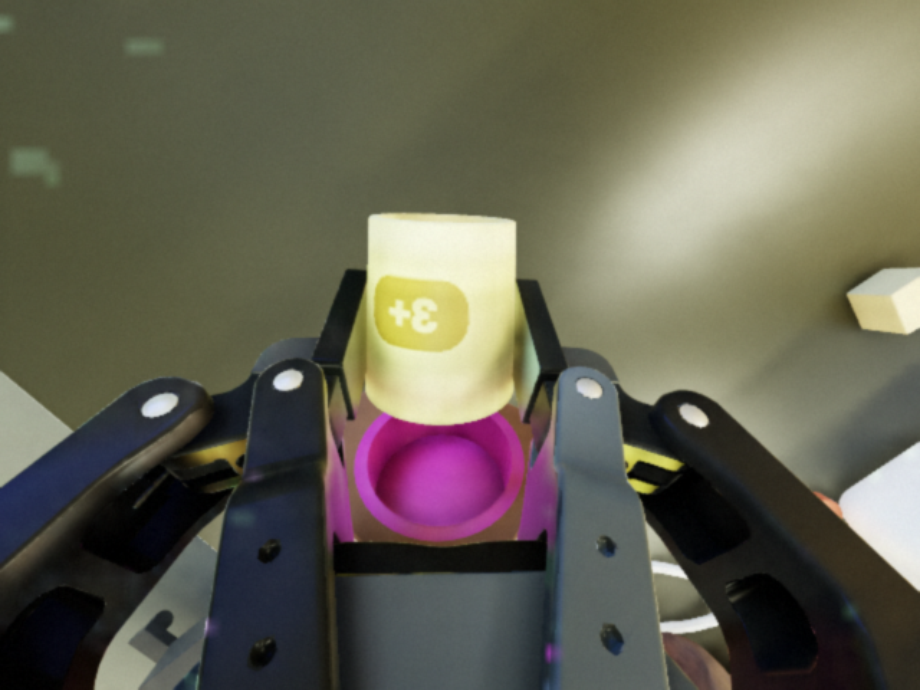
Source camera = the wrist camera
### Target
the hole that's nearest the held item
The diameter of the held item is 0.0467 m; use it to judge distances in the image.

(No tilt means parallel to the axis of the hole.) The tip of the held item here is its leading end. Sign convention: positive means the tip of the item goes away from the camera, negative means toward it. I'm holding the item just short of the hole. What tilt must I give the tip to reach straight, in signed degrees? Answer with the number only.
13

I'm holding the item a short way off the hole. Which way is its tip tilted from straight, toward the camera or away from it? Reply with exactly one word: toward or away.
toward

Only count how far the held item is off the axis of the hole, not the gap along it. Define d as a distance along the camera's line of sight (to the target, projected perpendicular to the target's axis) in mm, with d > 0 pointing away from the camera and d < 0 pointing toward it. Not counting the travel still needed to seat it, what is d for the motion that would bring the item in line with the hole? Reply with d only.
-7.5

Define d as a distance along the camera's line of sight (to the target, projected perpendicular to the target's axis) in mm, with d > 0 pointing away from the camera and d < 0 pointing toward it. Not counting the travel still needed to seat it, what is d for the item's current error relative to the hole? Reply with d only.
7.5

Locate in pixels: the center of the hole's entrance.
[440, 452]

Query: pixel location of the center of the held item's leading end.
[440, 379]

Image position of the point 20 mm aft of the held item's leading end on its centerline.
[441, 321]

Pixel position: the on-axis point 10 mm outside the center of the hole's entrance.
[440, 434]

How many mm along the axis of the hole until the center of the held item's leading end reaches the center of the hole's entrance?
27.9 mm

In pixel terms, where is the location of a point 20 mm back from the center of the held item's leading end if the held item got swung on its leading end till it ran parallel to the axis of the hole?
[440, 328]

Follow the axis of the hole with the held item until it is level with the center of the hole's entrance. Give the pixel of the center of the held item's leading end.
[440, 435]
